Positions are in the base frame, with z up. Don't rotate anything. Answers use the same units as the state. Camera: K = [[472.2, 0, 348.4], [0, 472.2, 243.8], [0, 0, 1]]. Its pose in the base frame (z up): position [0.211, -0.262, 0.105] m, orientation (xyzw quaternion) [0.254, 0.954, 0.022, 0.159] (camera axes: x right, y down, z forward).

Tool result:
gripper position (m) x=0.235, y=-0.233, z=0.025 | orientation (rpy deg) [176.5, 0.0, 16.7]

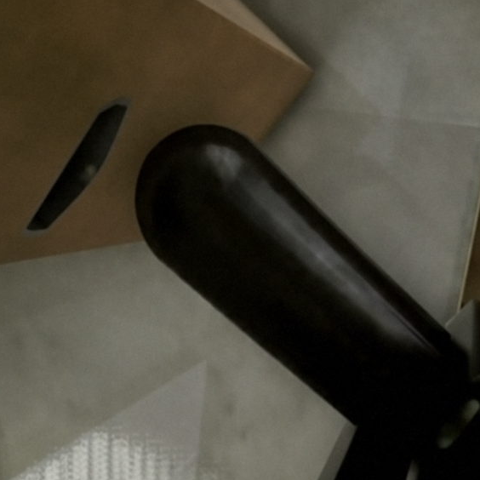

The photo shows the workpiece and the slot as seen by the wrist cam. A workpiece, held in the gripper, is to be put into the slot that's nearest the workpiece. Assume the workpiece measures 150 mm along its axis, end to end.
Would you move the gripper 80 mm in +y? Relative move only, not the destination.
x=0.000, y=0.080, z=0.000

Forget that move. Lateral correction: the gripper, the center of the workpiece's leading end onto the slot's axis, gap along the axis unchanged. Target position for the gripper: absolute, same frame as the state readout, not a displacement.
x=0.243, y=-0.231, z=0.029
